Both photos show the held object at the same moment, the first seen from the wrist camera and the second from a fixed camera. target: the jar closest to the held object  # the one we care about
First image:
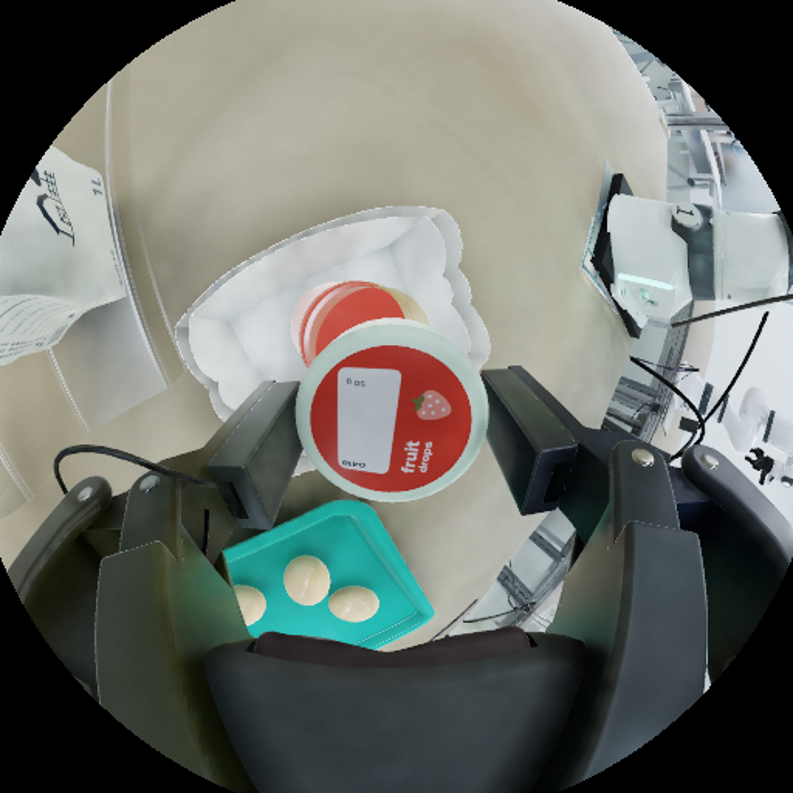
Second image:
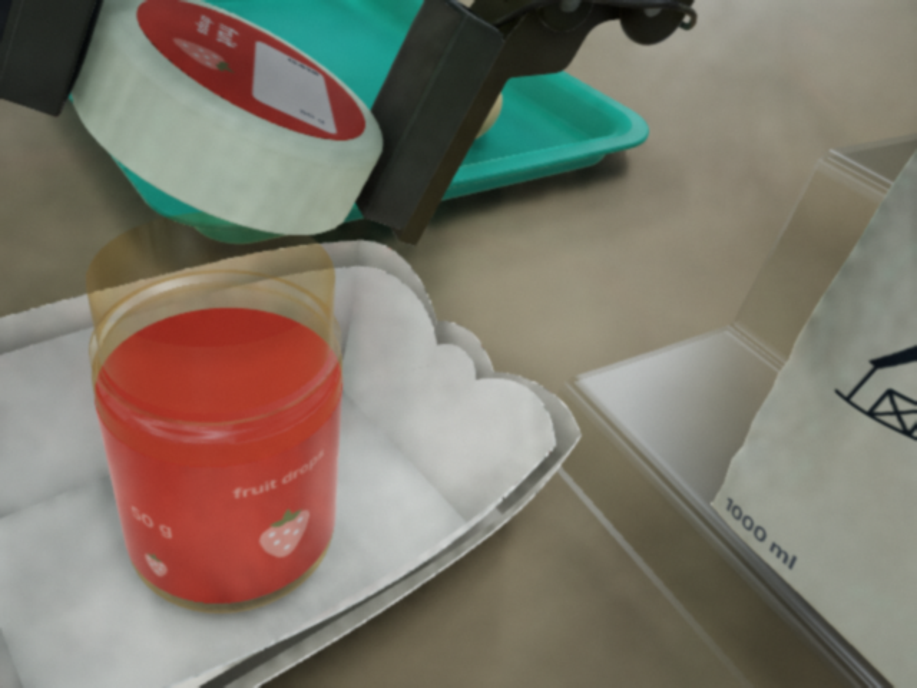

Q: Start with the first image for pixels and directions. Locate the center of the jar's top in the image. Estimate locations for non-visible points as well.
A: (378, 350)
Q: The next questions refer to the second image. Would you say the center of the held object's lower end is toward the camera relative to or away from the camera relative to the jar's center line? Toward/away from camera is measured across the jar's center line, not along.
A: away
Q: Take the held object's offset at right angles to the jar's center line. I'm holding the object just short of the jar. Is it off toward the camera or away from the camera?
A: It's off away from the camera.
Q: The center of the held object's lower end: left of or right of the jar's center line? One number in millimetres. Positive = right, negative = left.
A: 3
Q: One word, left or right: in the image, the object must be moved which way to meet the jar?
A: left
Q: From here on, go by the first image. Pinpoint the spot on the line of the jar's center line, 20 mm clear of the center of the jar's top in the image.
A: (402, 362)
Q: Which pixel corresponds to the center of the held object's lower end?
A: (392, 403)
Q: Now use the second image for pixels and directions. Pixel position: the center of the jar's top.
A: (215, 271)
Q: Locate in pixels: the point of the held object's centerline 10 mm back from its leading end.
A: (241, 103)
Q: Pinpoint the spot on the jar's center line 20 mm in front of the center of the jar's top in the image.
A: (207, 180)
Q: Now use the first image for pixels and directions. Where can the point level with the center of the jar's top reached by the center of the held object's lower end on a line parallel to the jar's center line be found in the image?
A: (370, 384)
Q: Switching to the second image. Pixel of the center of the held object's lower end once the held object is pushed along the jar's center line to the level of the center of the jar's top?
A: (227, 234)
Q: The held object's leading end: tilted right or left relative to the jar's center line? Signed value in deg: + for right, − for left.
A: -24.7
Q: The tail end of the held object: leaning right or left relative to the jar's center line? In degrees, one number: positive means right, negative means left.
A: 24.7
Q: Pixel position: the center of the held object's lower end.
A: (221, 147)
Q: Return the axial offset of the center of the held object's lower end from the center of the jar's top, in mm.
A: 20
